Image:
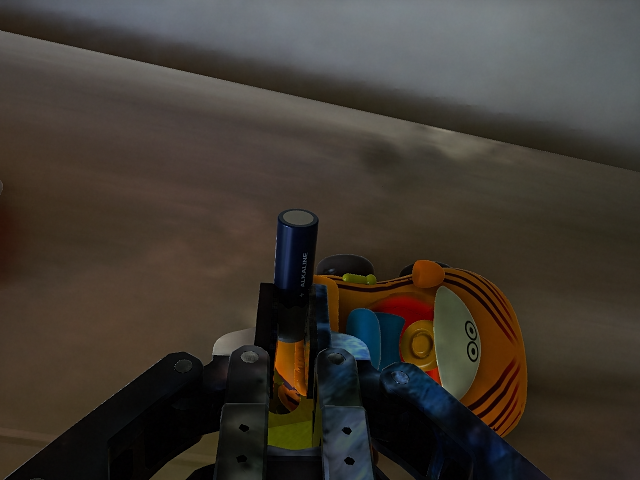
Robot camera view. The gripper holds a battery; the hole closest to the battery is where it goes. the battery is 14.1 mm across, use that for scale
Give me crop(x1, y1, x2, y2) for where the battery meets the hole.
crop(150, 170, 400, 420)
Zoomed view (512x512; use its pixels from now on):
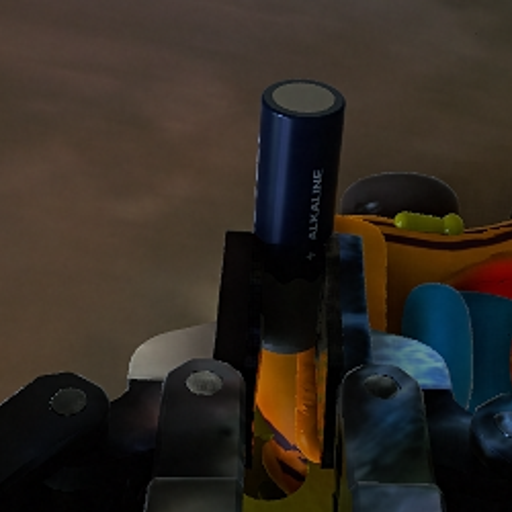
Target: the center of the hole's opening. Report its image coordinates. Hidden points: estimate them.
(268, 466)
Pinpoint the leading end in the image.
(285, 335)
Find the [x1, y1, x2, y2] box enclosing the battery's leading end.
[247, 312, 322, 360]
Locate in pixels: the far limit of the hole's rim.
(270, 434)
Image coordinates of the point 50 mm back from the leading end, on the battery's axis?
(303, 99)
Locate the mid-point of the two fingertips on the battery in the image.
(289, 276)
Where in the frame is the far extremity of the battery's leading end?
(285, 312)
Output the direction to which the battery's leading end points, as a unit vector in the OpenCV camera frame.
[-0.09, 0.86, 0.50]
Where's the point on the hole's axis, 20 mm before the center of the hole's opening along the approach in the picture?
(271, 399)
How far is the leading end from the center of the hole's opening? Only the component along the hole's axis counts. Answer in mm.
25.8 mm
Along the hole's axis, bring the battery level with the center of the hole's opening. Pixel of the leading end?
(280, 424)
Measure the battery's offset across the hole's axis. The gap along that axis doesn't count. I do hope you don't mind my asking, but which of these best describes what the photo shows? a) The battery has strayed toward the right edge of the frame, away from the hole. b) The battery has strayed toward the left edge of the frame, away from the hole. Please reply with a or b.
a
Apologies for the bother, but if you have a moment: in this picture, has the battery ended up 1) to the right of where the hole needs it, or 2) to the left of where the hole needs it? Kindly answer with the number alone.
1
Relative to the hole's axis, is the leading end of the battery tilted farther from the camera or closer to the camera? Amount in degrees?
closer, 8°
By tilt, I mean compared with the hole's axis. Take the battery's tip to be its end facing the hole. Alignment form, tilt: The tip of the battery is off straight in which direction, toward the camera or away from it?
The tip is off straight by 8° toward the camera.
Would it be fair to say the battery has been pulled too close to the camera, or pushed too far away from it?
pushed
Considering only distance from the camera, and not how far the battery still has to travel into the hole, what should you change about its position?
Move it closer to the camera
